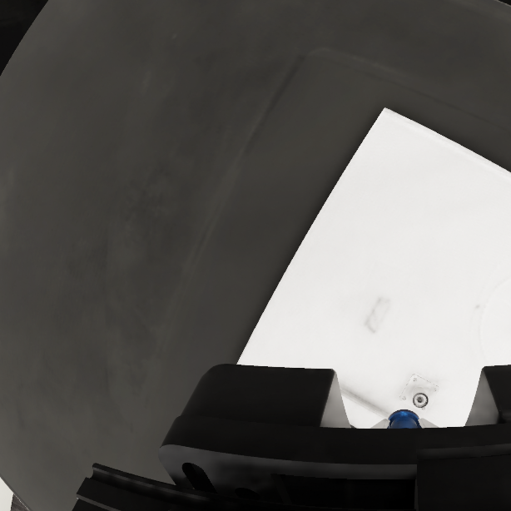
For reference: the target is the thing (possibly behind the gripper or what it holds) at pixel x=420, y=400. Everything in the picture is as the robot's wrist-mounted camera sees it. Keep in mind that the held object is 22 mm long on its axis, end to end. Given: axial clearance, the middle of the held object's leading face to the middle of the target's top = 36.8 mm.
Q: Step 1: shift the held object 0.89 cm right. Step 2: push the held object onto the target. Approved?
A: Not yet. Swing the held object's tail end 14.0° up in the image, pivoting on its leading end. Then make that move, and push it straight on.
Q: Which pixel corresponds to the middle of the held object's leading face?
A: [403, 422]
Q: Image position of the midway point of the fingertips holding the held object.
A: [402, 426]
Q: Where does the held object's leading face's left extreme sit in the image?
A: [387, 422]
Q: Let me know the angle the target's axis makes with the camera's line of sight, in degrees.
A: 14.9°
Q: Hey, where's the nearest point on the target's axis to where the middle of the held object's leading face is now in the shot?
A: [424, 421]
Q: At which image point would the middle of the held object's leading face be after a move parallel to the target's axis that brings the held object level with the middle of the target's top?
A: [403, 401]
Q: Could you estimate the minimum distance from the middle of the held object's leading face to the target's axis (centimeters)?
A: 0.89 cm
